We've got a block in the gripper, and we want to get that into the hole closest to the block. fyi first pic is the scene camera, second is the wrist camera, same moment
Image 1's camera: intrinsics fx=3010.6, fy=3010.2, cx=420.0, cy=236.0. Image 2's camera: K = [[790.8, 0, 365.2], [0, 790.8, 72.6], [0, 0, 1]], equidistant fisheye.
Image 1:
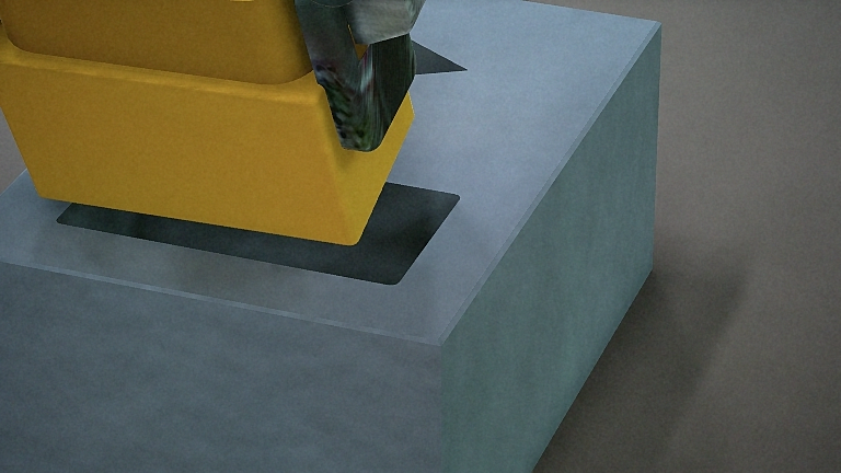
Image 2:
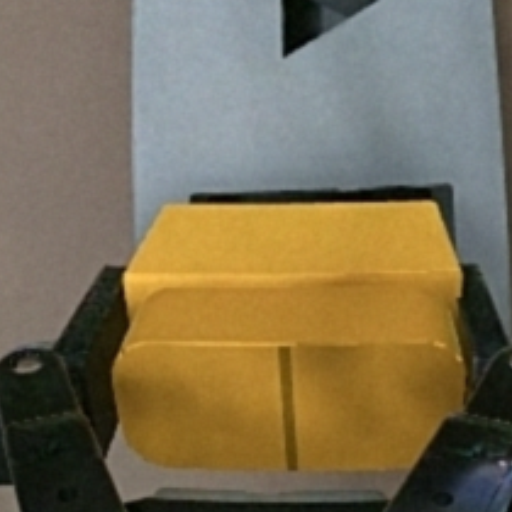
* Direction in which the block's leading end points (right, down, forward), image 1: [0.18, 0.64, 0.75]
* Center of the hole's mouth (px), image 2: (324, 258)
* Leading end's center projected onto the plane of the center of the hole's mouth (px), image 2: (301, 263)
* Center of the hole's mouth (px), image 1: (259, 208)
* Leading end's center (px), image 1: (225, 155)
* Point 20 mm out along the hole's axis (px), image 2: (326, 263)
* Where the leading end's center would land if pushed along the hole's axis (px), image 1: (228, 206)
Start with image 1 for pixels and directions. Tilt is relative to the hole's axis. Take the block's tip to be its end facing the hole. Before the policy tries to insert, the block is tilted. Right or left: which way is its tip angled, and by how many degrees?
Right, 11 degrees
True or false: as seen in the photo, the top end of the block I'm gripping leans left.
True
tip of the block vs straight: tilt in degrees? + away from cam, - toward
+19°
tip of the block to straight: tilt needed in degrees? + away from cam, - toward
-19°
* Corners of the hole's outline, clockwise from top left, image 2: (188, 193), (452, 182), (459, 318), (194, 330)
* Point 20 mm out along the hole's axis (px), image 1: (255, 109)
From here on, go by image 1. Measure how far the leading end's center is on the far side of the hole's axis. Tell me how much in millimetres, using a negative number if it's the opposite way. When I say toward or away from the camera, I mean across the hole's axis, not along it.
1.2
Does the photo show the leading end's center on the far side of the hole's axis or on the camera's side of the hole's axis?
Far side
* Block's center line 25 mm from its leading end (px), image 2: (296, 319)
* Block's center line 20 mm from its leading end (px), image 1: (199, 78)
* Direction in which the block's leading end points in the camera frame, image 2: [-0.04, -0.20, 0.98]
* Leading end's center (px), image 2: (301, 266)
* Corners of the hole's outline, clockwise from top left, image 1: (134, 137), (462, 195), (396, 286), (53, 222)
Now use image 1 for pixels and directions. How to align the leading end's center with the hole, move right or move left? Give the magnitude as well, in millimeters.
5.6 mm right
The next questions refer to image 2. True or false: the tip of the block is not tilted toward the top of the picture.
False
